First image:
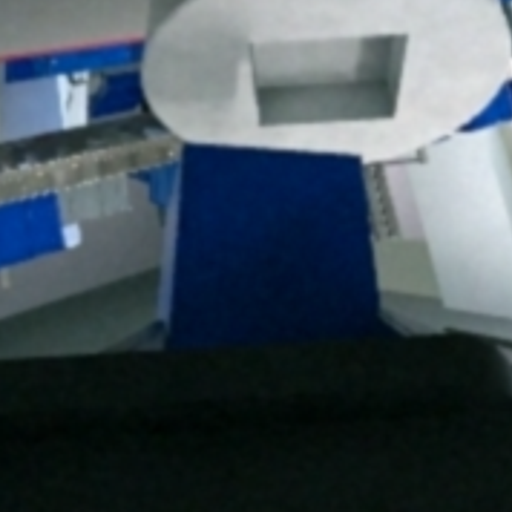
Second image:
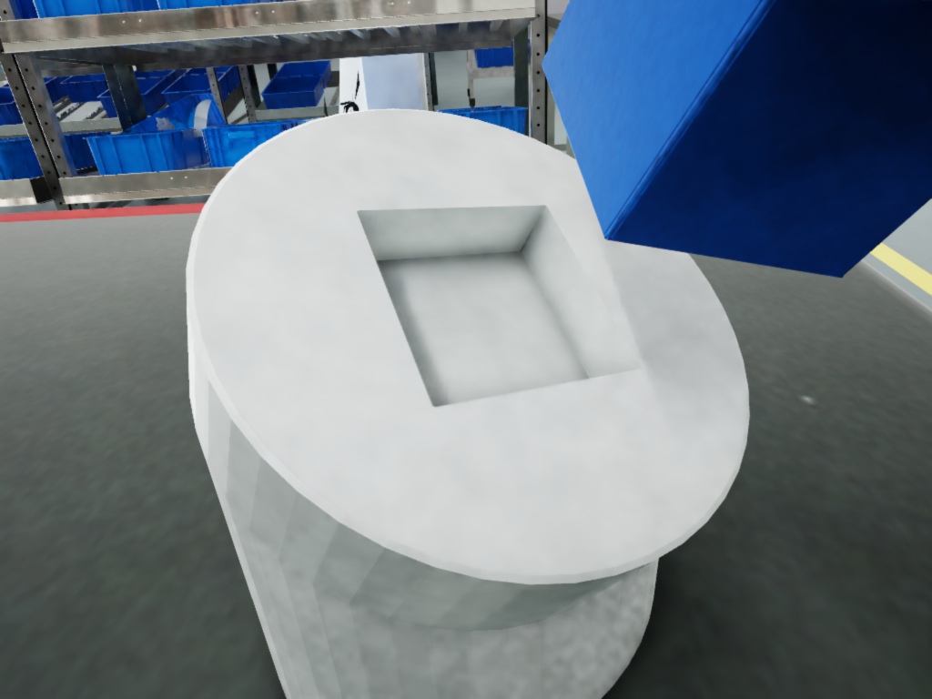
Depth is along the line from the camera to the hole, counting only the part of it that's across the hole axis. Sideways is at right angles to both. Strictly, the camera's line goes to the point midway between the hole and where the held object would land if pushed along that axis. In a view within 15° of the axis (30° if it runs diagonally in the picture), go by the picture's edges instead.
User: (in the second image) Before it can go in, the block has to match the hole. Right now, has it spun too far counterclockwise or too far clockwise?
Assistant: clockwise
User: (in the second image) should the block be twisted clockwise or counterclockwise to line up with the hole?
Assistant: counterclockwise
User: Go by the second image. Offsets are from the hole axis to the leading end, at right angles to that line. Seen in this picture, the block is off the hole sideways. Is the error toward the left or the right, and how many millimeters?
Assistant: Toward the right, 16 mm
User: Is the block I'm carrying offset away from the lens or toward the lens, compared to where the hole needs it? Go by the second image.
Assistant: It's offset away from the lens.
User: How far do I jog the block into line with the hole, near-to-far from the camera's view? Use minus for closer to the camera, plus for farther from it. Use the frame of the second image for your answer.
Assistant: -15 mm
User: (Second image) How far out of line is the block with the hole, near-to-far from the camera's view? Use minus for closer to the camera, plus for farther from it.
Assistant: +15 mm
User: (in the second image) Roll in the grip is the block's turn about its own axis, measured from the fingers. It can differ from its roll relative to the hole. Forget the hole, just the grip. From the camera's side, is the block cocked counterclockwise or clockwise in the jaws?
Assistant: clockwise
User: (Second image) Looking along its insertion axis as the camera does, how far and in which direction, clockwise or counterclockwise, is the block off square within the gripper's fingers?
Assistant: It's 12.1° clockwise off square in the fingers.
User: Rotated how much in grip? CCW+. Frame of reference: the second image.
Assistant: -12.1°
